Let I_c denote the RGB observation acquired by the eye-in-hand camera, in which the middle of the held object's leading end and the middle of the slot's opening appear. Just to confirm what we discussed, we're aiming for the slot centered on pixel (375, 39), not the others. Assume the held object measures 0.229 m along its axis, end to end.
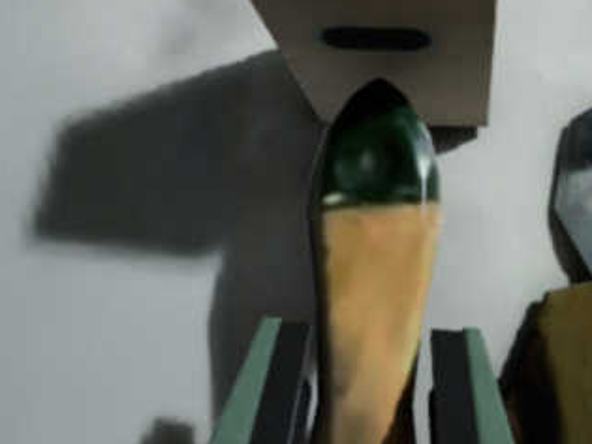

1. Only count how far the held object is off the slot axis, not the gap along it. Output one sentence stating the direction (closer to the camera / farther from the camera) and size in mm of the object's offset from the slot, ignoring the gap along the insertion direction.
The object is 19.9 mm farther from the camera.
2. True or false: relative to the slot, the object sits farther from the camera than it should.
True
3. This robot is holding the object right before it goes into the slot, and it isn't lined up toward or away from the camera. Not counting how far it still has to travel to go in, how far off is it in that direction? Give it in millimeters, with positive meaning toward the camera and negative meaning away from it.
-19.9 mm
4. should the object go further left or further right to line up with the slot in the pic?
further left
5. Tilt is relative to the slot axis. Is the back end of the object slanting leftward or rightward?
It slants rightward.
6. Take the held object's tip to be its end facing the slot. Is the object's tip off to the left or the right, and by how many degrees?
The left, 1.5°
